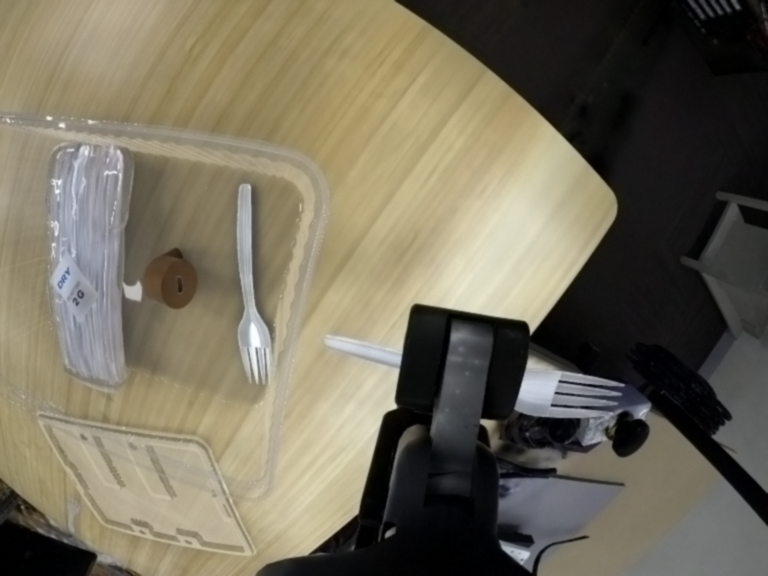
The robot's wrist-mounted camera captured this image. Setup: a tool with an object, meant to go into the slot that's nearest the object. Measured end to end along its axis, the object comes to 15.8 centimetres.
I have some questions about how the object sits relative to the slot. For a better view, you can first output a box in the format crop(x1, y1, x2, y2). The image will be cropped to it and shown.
crop(100, 200, 390, 490)
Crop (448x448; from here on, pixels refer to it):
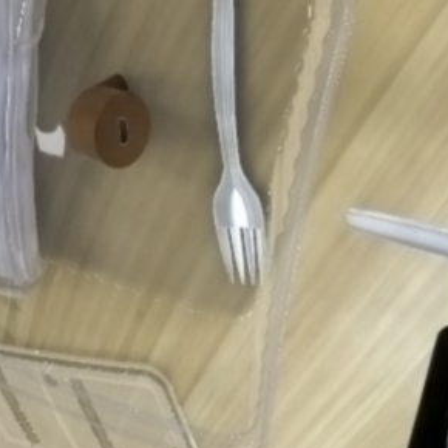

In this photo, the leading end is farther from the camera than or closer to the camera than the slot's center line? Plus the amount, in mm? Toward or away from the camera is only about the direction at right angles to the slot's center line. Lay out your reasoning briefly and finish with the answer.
Leading end at (346,217), slot at (123,131)
Gap along the axis ≈ 113.4 mm
Pushed straight in, it lands at (132,153)
Its miss has a component of 14.7 px farther from the camera
Scale that way ≈ 1.6 px/mm
Offset = 14.7 / 1.6 = 9.2 mm
Answer: Farther, 9.2 mm

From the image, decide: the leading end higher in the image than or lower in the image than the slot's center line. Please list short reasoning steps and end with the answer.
Leading end at (346,217), slot at (123,131)
Gap along the axis ≈ 113.4 mm
Pushed straight in, it lands at (132,153)
Its miss has a component of 18.9 px down in the image
Scale that way ≈ 2.23 px/mm
Offset = 18.9 / 2.23 = 8.5 mm
Answer: Lower
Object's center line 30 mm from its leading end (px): (426,236)
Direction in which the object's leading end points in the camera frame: [-0.94, -0.16, 0.29]
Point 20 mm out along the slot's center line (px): (152,139)
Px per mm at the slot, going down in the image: 2.3
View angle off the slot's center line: 41°
